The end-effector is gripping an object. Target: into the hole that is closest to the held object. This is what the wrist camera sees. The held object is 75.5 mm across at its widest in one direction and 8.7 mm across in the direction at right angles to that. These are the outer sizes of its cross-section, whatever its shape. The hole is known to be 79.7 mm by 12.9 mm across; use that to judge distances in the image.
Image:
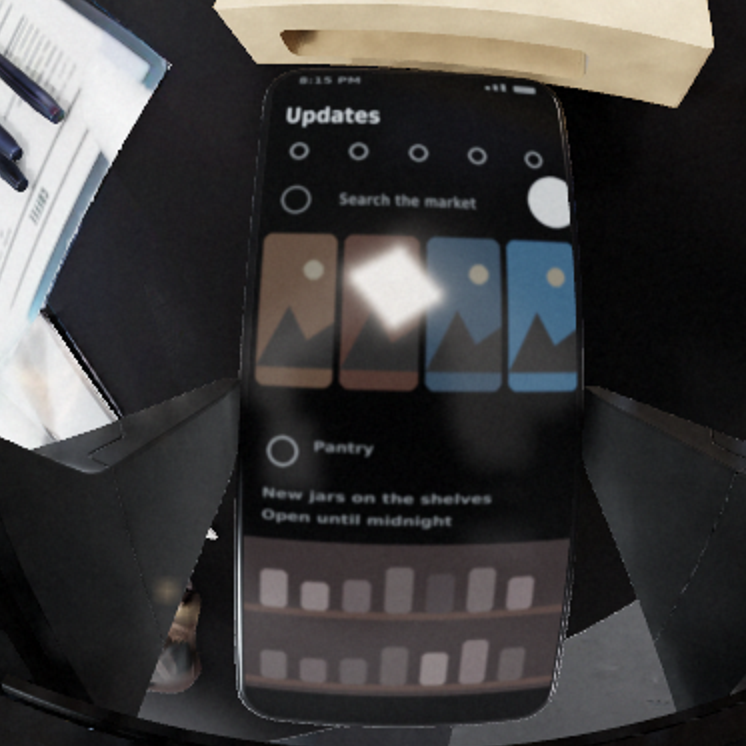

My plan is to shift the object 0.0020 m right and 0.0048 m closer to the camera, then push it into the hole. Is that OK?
No. Tilt the object's tail end 10° left and 4° farther from the camera, pivoting on its leading end. Twist it 12° counterclockwise, as seen from its tail end. Then make that move, and push it straight in.
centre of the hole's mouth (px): (428,47)
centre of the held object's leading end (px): (415,75)
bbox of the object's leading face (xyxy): [283, 65, 544, 93]
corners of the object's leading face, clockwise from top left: (283,65), (544,76), (536,93), (288,83)
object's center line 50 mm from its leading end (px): (417,264)
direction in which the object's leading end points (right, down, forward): [0.04, -0.98, 0.19]
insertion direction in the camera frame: [0.21, -0.97, 0.11]
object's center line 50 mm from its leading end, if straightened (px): (377,263)
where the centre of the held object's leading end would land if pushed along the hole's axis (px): (419,56)
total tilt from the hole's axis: 11°
